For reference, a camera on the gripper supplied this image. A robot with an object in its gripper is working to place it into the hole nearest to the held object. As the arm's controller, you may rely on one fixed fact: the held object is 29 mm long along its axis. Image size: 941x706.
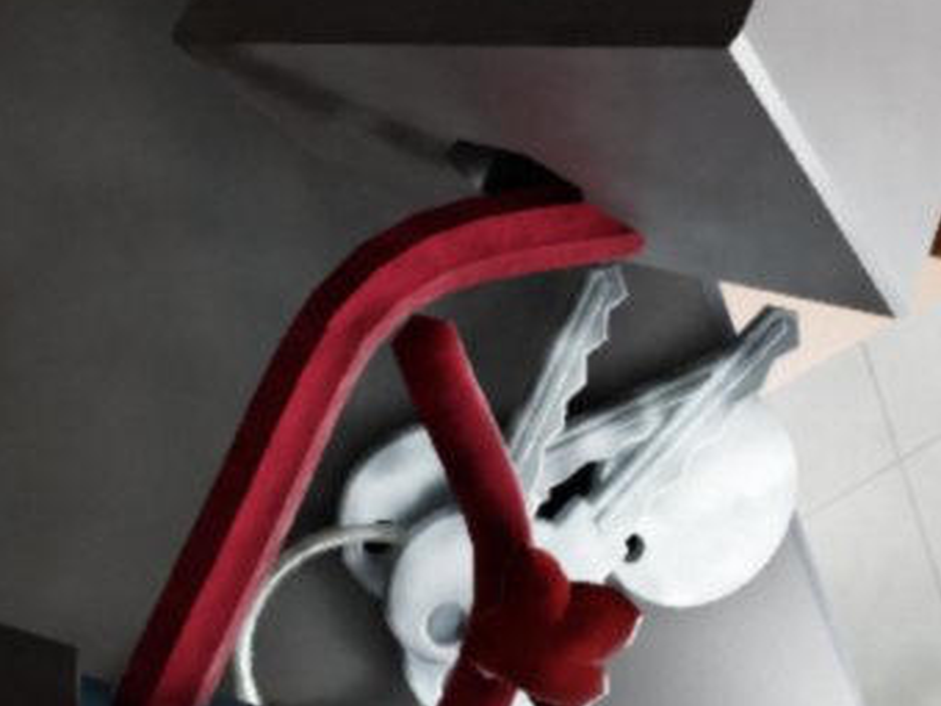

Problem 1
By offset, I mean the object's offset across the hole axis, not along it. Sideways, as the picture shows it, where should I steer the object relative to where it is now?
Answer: Further right
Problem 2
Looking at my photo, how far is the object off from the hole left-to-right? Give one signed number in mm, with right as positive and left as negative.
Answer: -6.6 mm
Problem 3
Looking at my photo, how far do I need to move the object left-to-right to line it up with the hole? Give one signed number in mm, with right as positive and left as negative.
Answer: +6.6 mm
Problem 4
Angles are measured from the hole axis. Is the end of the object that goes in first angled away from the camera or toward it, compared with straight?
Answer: toward
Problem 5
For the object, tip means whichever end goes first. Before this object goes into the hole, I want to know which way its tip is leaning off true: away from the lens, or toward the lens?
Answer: Toward the lens
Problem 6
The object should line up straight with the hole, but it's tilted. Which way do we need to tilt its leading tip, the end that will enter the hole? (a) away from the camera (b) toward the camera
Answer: a
